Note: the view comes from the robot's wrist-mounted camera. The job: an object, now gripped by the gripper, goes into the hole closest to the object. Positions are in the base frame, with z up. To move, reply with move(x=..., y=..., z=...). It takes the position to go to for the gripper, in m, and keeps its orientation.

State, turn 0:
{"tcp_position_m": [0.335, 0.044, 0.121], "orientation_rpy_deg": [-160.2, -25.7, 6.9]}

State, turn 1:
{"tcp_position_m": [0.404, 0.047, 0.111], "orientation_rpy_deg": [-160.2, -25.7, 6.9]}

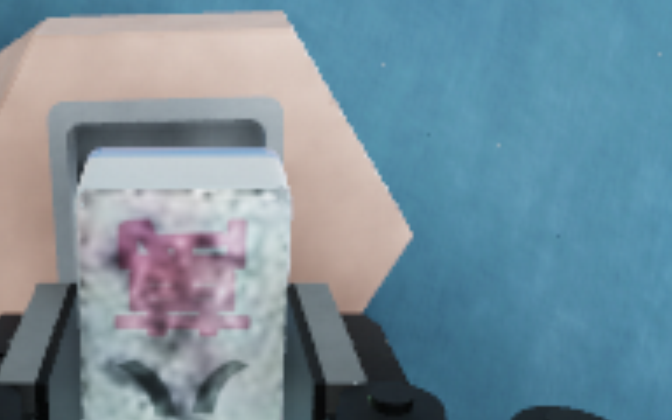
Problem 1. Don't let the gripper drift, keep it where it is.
move(x=0.404, y=0.047, z=0.111)

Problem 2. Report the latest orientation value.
[-160.2, -25.7, 6.9]

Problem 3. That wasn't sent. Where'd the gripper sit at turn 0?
[0.335, 0.044, 0.121]
